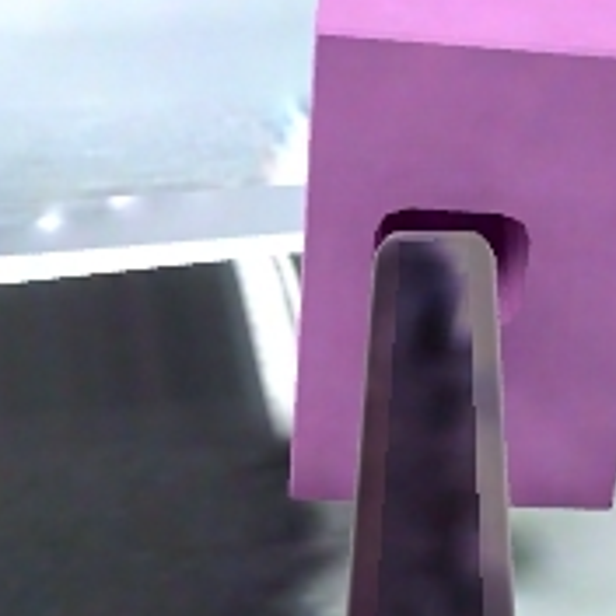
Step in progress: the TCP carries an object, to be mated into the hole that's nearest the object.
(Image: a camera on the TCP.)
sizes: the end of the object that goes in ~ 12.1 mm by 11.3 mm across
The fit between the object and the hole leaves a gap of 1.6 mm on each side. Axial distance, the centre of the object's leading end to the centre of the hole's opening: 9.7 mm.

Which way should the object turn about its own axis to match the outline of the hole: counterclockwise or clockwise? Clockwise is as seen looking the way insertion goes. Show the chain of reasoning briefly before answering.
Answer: Across its leading end, its midline runs from (378, 262) to (491, 261)
Matched to the hole, that would run from (378, 259) to (490, 265)
So it's rolled about 6° counterclockwise
So: Clockwise
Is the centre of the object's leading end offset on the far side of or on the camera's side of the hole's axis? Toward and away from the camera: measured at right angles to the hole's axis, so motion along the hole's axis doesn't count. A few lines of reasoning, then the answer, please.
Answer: Leading end at (435, 262), hole at (449, 269)
Gap along the axis ≈ 9.7 mm
Pushed straight in, it lands at (435, 201)
Its miss has a component of 68.8 px towards the camera
Scale that way ≈ 8.17 px/mm
Offset = 68.8 / 8.17 = 8.4 mm
So: Camera's side
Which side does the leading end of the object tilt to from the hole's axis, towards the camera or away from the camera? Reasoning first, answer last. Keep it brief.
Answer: Leading end at (435, 262)
30 mm back along its center line: (431, 543)
If it were straight, that would be at (433, 500)
The difference has a component of 46.8 px away from the camera
At about 9.12 px/mm, that's 46.8 / 9.12 = 5.1 mm
Its back end leans asin(5.1 / 30) = 10° that way, so its leading end points towards the camera
So: Towards
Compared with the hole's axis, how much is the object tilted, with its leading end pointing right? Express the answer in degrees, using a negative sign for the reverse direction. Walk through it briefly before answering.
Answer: Leading end at (435, 262)
30 mm back along its center line: (431, 543)
If it were straight, that would be at (433, 500)
The difference has a component of 2.1 px left
At about 12.89 px/mm, that's 2.1 / 12.89 = 0.2 mm
Its back end leans asin(0.2 / 30) = 0° that way
So: 0
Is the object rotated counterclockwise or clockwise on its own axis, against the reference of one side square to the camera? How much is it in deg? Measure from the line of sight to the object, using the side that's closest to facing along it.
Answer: Counterclockwise, 1°
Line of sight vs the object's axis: 47°
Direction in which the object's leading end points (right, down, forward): [-0.07, -0.68, 0.73]
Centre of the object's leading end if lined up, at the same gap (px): (449, 332)
